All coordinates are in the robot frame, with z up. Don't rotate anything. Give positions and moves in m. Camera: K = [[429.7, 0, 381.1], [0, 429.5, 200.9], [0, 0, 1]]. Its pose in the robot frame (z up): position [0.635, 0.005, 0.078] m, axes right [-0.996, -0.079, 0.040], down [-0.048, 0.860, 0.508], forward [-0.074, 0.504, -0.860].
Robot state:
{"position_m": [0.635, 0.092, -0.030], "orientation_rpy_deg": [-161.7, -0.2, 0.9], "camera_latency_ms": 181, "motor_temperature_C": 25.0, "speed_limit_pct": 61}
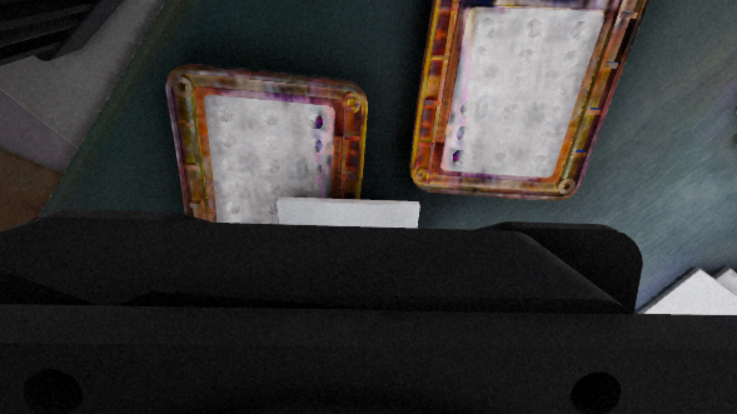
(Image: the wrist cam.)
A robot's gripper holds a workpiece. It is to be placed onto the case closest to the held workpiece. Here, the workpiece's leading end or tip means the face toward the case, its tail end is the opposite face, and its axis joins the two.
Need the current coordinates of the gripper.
[0.635, 0.092, -0.030]
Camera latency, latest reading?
181 ms
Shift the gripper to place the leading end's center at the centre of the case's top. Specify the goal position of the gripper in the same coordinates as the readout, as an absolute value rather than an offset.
[0.660, 0.092, -0.037]
